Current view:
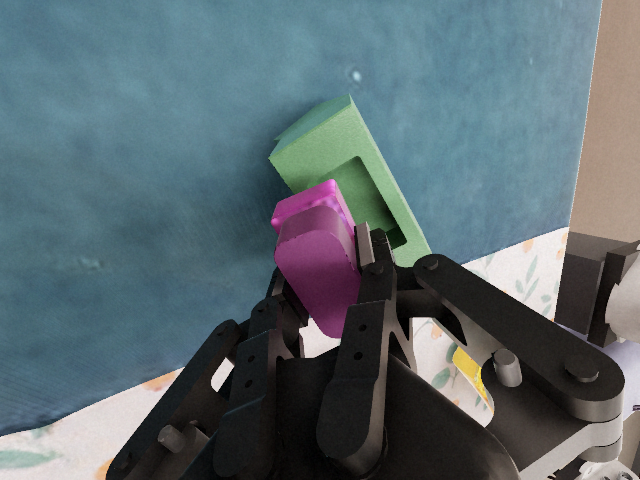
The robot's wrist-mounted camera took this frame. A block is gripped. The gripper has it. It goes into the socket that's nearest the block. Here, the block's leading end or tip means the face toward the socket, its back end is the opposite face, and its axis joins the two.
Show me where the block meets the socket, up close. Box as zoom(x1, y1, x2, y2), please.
zoom(170, 30, 450, 310)
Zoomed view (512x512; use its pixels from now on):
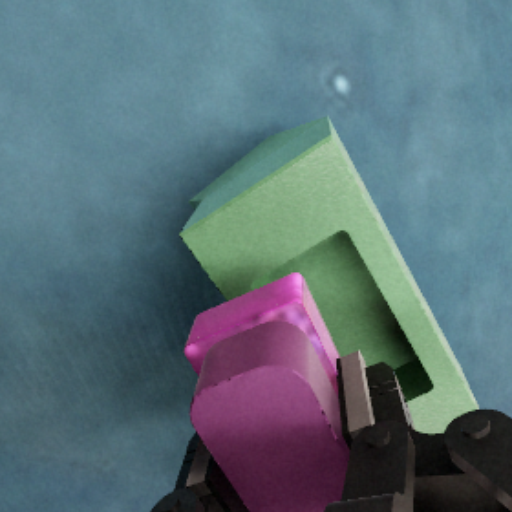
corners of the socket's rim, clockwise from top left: (248, 284), (344, 227), (436, 388), (347, 428)
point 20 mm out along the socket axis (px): (349, 368)
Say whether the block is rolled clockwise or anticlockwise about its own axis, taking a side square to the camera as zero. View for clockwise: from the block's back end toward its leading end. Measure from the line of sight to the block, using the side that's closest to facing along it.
anticlockwise
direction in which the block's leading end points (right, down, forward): [0.04, -0.53, 0.85]
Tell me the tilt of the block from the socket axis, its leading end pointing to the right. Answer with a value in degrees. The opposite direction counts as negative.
-1
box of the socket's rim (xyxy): [248, 227, 436, 428]
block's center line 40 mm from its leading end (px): (291, 475)
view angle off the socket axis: 27°
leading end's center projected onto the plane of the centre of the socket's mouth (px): (295, 343)
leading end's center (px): (293, 385)
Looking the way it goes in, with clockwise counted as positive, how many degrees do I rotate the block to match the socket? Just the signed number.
-7
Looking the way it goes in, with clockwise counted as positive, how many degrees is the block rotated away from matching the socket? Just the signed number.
+7
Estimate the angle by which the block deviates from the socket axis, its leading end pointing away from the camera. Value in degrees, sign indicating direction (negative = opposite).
0
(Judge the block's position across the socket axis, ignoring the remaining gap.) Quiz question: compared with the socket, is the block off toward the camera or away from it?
Away from it
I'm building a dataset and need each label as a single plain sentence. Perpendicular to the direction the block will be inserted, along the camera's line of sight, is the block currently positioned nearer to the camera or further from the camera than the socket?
It is positioned further from the camera.
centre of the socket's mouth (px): (346, 338)
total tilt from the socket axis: 1°
